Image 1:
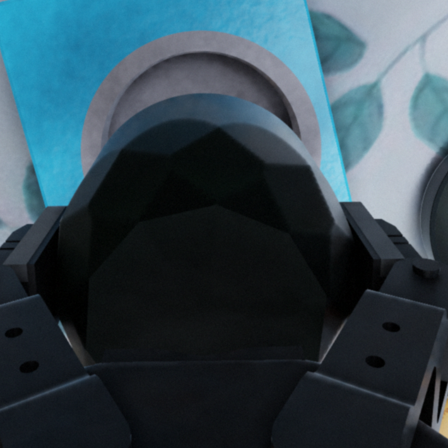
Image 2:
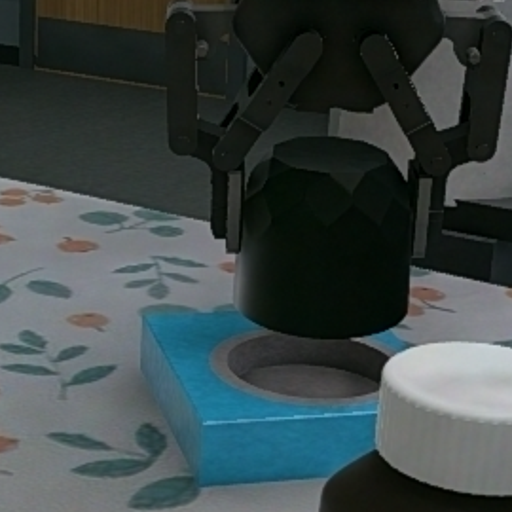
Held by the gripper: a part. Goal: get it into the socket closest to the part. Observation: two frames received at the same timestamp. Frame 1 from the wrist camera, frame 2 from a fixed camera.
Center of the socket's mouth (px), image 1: (201, 152)
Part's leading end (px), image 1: (204, 210)
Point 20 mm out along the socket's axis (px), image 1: (202, 160)
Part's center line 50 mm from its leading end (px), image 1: (205, 283)
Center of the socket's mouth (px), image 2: (311, 364)
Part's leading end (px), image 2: (320, 300)
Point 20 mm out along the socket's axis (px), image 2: (314, 322)
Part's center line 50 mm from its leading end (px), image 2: (327, 192)
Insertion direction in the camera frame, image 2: [-0.05, 0.95, 0.29]
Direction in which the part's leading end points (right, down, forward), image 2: [-0.04, 0.93, 0.37]
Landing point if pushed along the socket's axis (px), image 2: (314, 376)
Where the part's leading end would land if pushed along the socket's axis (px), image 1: (202, 187)
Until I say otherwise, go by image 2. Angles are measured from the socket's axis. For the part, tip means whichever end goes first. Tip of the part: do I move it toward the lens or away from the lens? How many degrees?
Toward the lens, 5°
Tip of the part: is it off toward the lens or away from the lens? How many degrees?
Away from the lens, 5°
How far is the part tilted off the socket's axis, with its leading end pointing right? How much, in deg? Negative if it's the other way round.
0
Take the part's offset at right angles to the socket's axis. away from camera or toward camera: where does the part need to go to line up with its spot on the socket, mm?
away from camera, 13.8 mm
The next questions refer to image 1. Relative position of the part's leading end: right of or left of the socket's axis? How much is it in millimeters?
Right, 0.4 mm
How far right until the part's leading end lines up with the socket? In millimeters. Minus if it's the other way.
-0.4
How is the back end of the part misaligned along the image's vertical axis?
Tilted down
